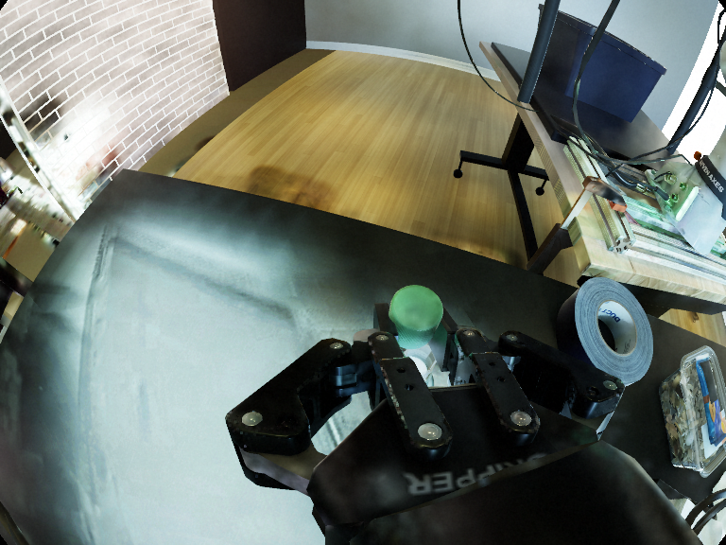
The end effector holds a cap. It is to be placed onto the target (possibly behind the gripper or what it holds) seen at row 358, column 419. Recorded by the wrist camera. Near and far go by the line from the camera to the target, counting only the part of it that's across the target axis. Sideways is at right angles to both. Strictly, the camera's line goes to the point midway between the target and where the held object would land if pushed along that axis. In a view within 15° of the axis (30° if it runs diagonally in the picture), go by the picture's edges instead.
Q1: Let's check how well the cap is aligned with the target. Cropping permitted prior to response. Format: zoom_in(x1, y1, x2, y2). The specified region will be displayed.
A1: zoom_in(340, 280, 460, 400)
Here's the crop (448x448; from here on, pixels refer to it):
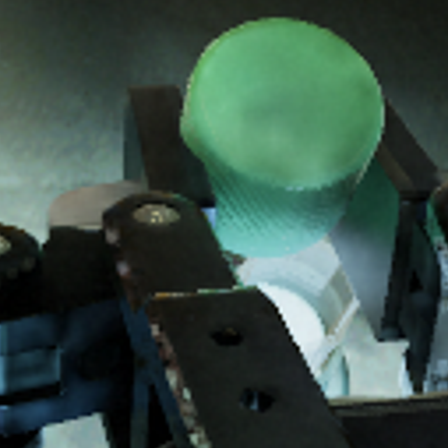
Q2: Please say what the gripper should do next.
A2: Swing the cap's tail end 2 deg nearer to the camera, pivoting on its bottom. Shift the cap 0.013 m to the right and 0.005 m nearer to the camera. Then push it straight on.
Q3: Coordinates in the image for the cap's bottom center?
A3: [260, 177]
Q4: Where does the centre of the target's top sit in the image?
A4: [297, 292]
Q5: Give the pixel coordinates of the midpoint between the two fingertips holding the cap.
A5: [247, 146]
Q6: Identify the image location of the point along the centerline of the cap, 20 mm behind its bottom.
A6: [285, 108]
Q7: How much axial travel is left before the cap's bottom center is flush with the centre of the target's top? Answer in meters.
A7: 0.022 m
